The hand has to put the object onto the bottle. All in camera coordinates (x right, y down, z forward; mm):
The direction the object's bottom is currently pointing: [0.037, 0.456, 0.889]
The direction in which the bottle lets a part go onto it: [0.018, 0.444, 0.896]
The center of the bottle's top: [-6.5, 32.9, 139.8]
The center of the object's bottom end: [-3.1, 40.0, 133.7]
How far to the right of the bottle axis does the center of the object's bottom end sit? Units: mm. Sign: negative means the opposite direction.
3
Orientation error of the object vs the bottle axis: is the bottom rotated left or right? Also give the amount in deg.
1 degree right
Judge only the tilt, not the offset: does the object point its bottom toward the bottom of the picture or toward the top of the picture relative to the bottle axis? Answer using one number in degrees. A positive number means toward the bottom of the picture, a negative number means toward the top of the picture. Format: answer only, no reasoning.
1
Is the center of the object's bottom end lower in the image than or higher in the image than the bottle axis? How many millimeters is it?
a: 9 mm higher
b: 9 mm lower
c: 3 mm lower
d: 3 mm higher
b
